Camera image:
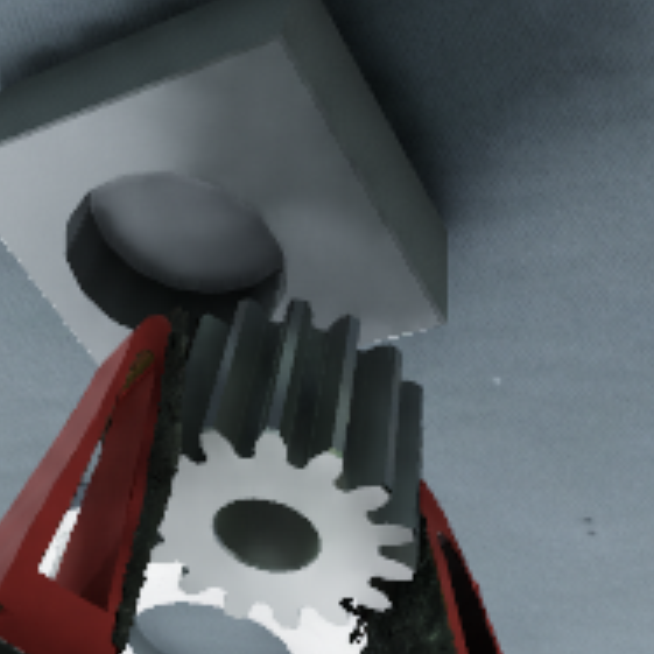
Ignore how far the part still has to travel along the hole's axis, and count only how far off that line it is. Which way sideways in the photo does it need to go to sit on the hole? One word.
left
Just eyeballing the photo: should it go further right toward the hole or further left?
It should go further left.
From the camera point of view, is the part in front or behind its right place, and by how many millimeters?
In front, 5.8 mm
